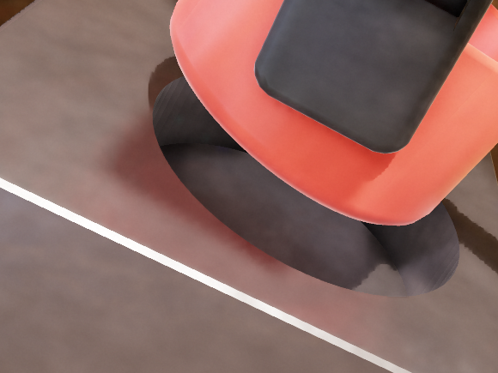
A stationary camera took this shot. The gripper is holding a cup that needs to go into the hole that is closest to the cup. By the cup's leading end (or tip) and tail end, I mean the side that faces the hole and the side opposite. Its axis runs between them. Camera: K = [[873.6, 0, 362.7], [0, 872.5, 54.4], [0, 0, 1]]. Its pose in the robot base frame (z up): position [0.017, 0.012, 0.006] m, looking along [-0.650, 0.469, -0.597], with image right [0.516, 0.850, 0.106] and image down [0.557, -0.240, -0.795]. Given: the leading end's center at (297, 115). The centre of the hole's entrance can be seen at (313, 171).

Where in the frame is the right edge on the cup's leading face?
(416, 211)
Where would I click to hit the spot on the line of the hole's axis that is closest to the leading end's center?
(338, 128)
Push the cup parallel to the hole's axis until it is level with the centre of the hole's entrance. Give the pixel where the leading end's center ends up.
(271, 159)
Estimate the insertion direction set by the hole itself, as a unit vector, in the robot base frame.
[0.00, -0.46, -0.89]
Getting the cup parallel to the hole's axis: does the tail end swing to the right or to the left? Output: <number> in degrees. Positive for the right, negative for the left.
-9
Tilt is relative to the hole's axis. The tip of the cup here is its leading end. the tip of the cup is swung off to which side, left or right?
left
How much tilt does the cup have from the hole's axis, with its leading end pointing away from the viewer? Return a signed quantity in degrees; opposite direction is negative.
-3
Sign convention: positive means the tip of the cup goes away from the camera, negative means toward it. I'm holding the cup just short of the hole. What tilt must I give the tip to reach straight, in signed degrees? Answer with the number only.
3
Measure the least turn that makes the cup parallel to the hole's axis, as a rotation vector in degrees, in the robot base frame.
[9, -4, 2]
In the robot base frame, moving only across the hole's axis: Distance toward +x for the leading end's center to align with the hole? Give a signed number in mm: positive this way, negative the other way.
+2.3
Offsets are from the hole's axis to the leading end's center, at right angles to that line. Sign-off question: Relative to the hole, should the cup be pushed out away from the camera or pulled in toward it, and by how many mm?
Out away from the camera, 3.9 mm
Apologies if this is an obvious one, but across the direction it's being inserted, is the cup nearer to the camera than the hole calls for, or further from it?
nearer
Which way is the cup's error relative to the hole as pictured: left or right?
Left
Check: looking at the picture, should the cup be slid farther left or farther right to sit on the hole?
Farther right
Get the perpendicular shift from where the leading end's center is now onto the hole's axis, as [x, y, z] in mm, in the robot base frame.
[2.3, 6.8, -3.5]
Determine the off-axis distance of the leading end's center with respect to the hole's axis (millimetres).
7.9
